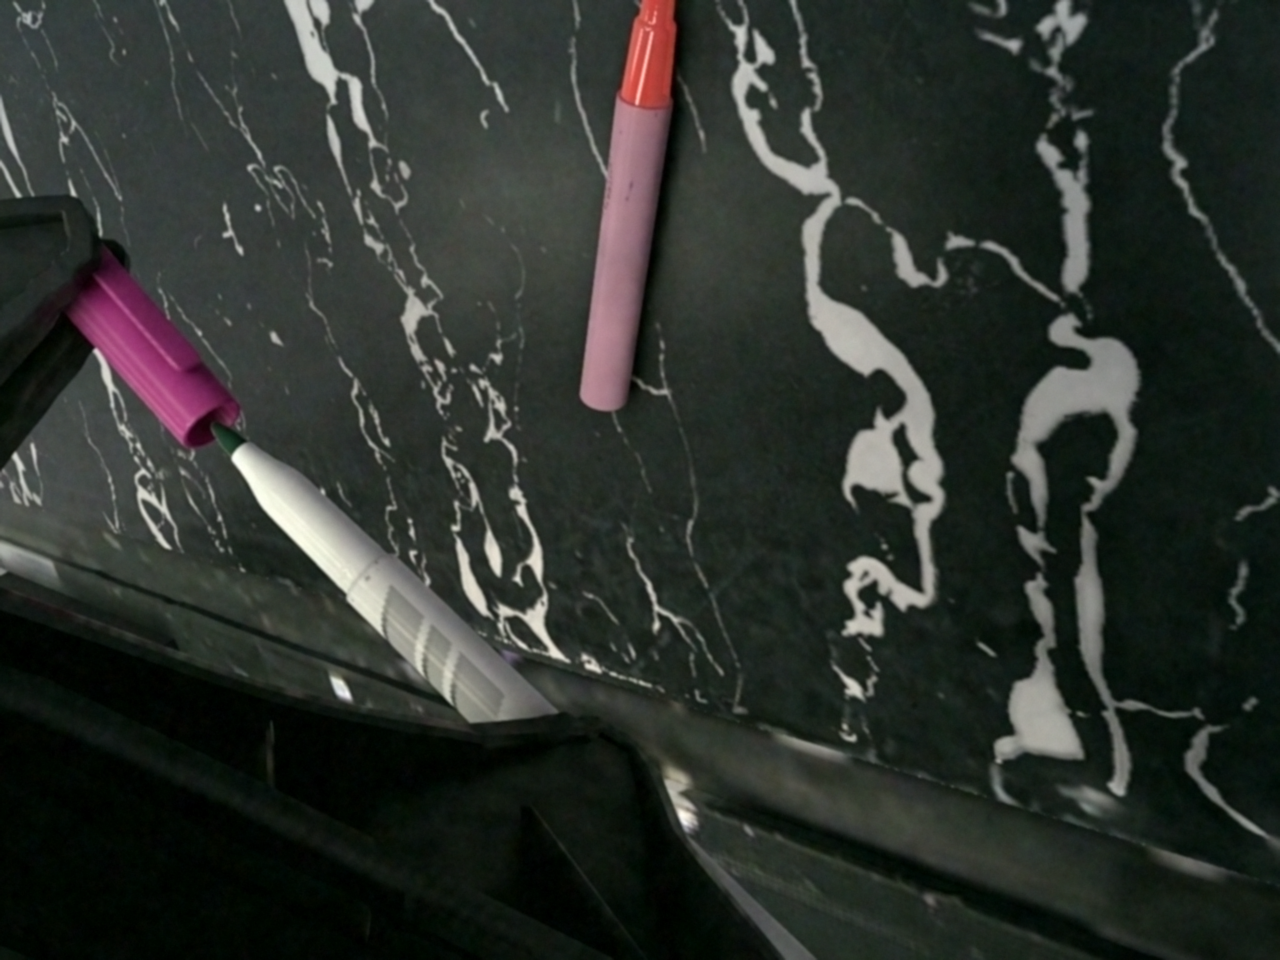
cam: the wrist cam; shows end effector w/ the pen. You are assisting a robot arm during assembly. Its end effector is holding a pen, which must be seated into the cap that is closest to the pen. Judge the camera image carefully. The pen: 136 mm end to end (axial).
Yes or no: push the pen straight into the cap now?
No. Swing the pen's tail end 4° left, pivoting on its leading end. Then slide it straight in.
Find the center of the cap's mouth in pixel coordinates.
(212, 425)
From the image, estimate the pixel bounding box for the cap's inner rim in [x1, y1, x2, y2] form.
[187, 404, 236, 446]
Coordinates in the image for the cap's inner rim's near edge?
(203, 415)
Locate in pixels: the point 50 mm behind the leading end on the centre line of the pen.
(433, 638)
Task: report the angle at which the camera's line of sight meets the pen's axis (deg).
65°
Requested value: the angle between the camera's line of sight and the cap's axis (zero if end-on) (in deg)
65°
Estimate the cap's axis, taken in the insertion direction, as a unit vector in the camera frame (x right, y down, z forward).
[-0.68, -0.71, 0.19]
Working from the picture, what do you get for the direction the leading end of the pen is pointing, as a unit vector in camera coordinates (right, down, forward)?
[-0.73, -0.66, 0.17]
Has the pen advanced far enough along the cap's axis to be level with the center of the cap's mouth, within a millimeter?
Yes
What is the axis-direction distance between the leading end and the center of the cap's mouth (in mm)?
0.2 mm
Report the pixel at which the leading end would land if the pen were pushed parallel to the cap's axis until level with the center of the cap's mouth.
(211, 422)
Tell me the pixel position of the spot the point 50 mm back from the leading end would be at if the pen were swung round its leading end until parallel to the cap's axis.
(417, 654)
